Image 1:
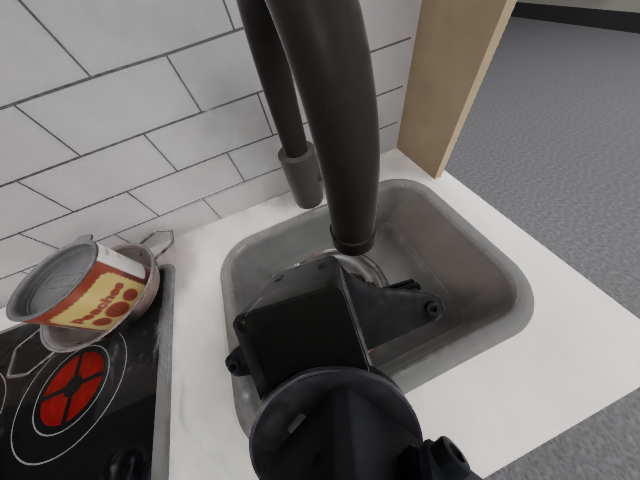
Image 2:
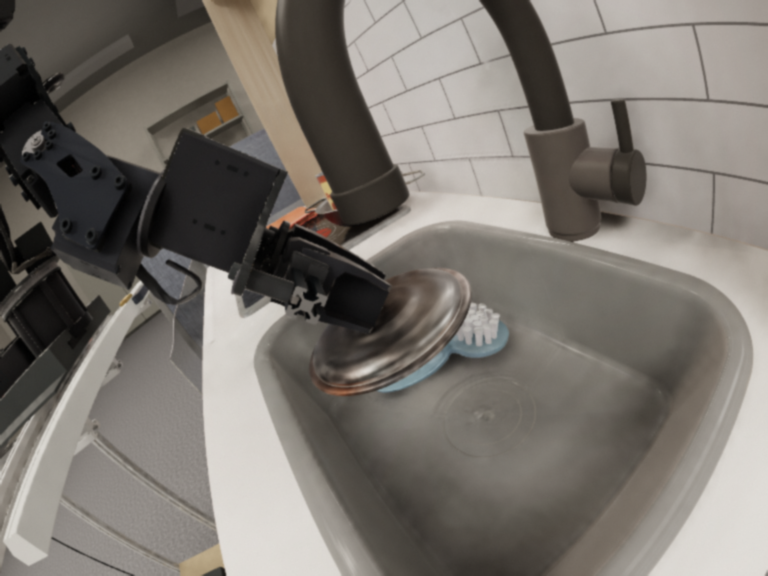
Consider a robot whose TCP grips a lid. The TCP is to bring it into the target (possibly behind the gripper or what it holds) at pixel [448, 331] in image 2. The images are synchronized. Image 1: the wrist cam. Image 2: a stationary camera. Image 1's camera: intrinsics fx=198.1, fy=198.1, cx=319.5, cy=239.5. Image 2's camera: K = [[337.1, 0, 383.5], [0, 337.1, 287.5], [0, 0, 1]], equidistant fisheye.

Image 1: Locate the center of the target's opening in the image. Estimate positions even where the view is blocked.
(352, 271)

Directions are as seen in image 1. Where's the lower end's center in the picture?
(334, 299)

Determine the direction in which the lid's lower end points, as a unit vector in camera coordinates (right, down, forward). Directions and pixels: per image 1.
[0.25, 0.44, 0.87]

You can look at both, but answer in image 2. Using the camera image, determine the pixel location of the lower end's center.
(385, 324)

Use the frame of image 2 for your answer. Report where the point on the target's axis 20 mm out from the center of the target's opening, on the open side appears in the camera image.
(435, 298)

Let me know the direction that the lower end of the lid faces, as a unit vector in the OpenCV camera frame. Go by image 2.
[0.49, 0.78, 0.38]

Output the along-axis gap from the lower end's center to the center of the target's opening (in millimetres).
6 mm

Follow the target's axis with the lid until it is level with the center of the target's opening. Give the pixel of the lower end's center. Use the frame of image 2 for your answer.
(390, 333)

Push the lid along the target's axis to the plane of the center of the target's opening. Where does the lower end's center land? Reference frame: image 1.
(335, 301)

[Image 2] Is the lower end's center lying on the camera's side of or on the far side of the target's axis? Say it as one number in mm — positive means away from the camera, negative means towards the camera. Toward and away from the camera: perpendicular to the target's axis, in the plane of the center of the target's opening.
18

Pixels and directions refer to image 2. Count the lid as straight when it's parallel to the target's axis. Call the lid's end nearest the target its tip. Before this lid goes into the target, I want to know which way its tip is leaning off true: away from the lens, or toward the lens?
Toward the lens

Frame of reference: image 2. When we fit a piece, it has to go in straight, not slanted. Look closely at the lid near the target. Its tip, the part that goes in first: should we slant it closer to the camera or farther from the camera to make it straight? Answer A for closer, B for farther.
B

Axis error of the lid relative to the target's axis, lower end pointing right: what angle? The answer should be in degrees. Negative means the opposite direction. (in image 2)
6

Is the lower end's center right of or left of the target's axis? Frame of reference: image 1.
Left

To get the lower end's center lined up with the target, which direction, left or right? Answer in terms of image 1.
Right
